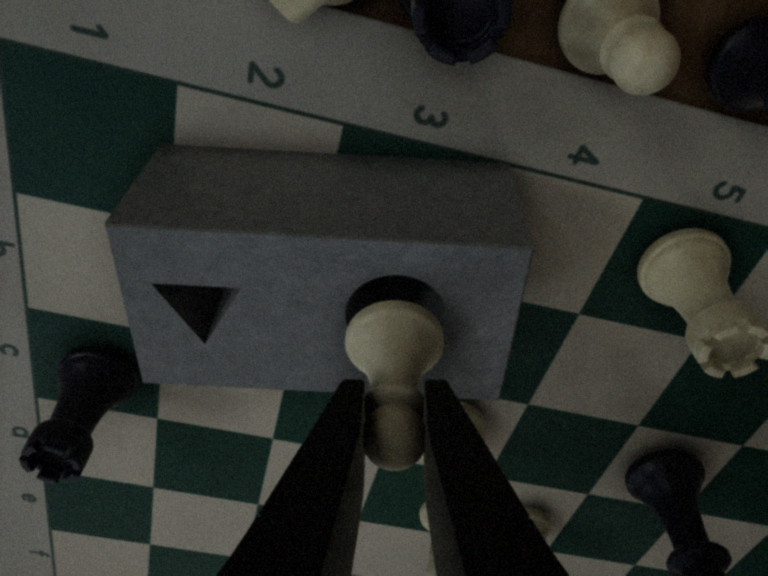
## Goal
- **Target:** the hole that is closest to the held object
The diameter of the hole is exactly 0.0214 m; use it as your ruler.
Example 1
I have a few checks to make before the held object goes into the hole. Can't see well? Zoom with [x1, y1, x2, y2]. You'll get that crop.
[240, 236, 580, 576]
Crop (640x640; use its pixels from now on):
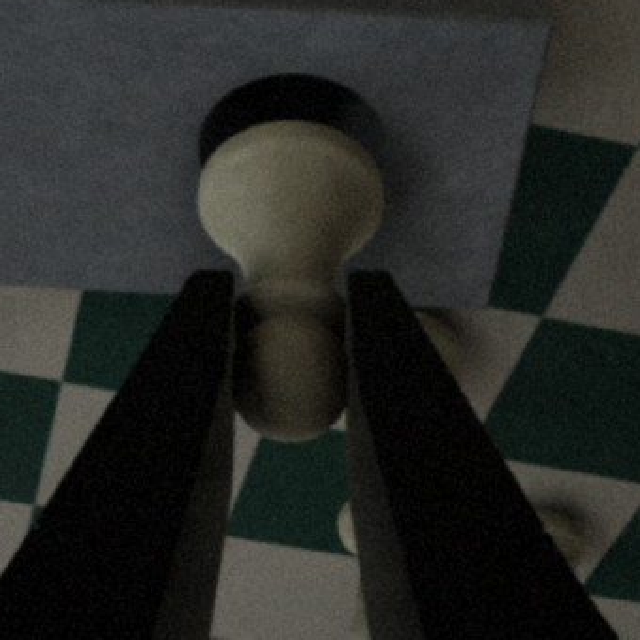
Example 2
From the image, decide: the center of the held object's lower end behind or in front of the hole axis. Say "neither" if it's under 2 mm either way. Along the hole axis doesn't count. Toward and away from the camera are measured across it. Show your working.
Leading end at (290, 186), hole at (292, 151)
Gap along the axis ≈ 3.2 mm
Pushed straight in, it lands at (290, 168)
Its miss has a component of 17.3 px away from the viewer
Scale that way ≈ 6.8 px/mm
Offset = 17.3 / 6.8 = 2.5 mm
So: Behind
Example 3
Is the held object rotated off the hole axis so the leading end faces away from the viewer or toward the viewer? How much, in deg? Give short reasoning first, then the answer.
If it were straight, the held object would be seen about 41° from end-on
It's seen about 43° from end-on
Its back end leans 43 - 41 = 2° away from the viewer, so its leading end points toward the viewer
So: 2° toward
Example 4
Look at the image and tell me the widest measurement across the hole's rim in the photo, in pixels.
190
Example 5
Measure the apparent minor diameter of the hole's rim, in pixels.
147
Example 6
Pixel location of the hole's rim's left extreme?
(197, 150)
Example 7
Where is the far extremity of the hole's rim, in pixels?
(292, 221)
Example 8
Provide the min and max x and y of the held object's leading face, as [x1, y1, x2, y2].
[199, 116, 381, 250]
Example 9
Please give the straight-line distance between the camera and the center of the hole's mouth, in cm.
13.6 cm
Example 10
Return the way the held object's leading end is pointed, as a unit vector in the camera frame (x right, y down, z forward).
[0.01, -0.62, 0.78]
